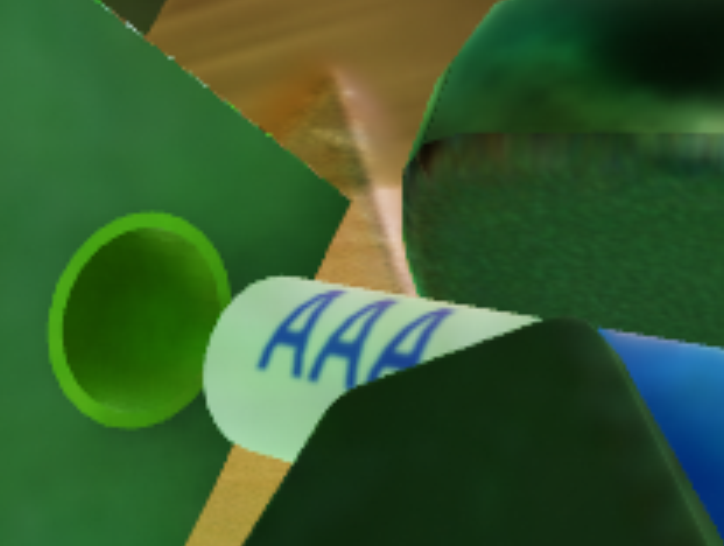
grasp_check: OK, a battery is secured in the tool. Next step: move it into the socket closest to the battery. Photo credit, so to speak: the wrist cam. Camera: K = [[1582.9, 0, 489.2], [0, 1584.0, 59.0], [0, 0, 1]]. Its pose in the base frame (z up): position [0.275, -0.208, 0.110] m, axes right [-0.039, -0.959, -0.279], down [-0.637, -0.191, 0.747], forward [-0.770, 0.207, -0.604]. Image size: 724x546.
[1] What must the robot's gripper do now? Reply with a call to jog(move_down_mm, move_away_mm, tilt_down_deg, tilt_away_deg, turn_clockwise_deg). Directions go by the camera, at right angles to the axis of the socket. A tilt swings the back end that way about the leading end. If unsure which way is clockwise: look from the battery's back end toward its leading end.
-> jog(-0.8, -2.6, 0, 0, 0)
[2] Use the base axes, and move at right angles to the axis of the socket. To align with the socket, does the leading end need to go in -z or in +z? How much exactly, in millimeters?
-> +z, 0.3 mm
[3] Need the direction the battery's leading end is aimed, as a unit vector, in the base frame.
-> [-0.49, 0.84, -0.22]
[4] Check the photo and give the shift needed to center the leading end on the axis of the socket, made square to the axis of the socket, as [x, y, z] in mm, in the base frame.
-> [2.3, 1.5, 0.3]
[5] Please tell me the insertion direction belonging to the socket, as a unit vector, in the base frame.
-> [-0.50, 0.84, -0.23]
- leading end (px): (269, 362)
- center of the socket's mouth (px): (144, 319)
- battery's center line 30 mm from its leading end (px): (677, 455)
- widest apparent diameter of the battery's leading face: 177 px
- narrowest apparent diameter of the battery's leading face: 132 px
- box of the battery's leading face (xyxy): [198, 275, 335, 449]
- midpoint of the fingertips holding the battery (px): (527, 429)
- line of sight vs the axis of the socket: 35 degrees
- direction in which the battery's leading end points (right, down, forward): [-0.73, -0.01, 0.69]
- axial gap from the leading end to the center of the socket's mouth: 9.7 mm
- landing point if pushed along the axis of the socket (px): (174, 340)
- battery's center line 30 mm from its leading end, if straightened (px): (674, 455)
